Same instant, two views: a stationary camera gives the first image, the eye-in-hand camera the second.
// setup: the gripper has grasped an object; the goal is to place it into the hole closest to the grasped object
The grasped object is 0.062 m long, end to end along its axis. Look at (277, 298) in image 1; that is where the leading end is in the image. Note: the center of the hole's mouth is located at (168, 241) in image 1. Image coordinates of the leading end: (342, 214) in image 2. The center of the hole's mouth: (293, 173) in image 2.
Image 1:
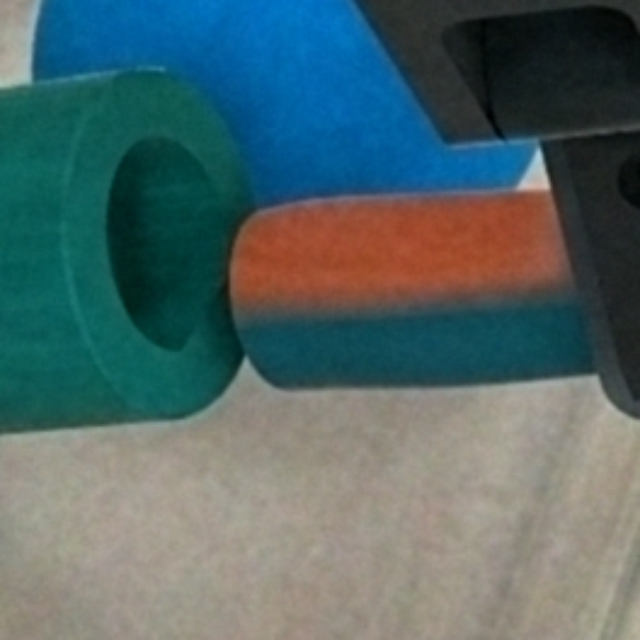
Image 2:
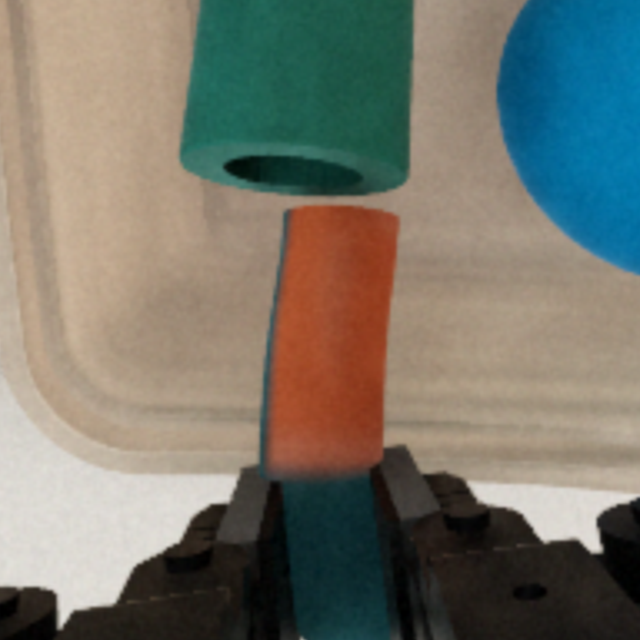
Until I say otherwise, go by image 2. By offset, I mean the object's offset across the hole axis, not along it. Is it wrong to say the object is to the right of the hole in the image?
No
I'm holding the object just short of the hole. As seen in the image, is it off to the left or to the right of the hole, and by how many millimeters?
To the right, 8.0 mm
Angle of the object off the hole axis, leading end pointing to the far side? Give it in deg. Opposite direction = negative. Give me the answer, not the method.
-1
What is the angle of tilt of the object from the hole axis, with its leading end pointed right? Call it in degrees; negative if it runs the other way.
-1
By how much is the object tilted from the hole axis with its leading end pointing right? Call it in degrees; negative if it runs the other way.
-1
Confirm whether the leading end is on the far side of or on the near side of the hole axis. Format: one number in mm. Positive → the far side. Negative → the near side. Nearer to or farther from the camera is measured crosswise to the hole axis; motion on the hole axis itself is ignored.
12.8
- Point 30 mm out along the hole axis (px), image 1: (438, 210)
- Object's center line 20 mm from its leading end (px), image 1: (455, 281)
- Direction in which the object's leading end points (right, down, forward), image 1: [-0.89, 0.12, 0.45]
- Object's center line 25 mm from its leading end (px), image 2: (334, 378)
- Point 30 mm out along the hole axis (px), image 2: (275, 389)
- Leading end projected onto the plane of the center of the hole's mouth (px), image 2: (343, 194)
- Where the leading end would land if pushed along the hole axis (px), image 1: (249, 300)
